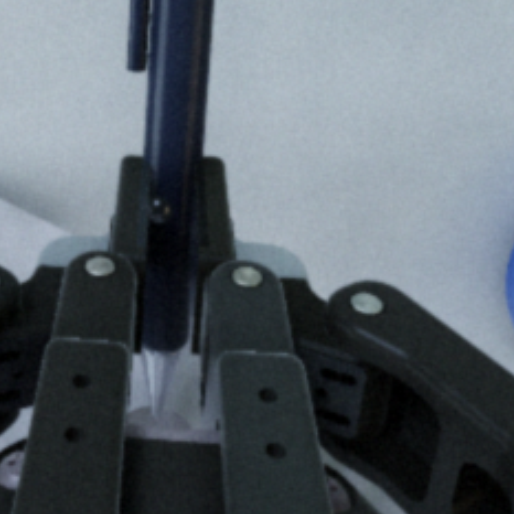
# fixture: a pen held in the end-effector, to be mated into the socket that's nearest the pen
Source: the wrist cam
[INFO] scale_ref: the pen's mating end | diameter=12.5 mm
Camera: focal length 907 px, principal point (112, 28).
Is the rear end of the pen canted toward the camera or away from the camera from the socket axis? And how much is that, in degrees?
12° away
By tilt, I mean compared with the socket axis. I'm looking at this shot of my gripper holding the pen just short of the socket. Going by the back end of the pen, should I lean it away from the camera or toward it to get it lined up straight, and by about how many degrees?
Toward the camera, 12°
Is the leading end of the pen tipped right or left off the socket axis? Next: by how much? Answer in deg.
3° right
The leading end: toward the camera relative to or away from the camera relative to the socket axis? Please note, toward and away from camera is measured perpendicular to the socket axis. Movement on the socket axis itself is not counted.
Away
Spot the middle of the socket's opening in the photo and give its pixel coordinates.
(156, 439)
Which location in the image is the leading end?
(156, 415)
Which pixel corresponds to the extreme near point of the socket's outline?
(151, 475)
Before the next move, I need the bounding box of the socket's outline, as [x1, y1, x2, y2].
[115, 405, 196, 475]
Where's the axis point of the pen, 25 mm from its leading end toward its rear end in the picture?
(162, 316)
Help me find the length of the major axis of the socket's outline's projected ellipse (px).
82
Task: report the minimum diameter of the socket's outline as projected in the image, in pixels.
68
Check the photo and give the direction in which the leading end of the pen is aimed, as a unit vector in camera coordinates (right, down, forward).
[-0.04, 0.97, 0.25]
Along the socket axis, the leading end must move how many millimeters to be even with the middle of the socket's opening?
4 mm
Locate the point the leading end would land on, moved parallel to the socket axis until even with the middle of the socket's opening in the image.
(154, 428)
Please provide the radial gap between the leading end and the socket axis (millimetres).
3
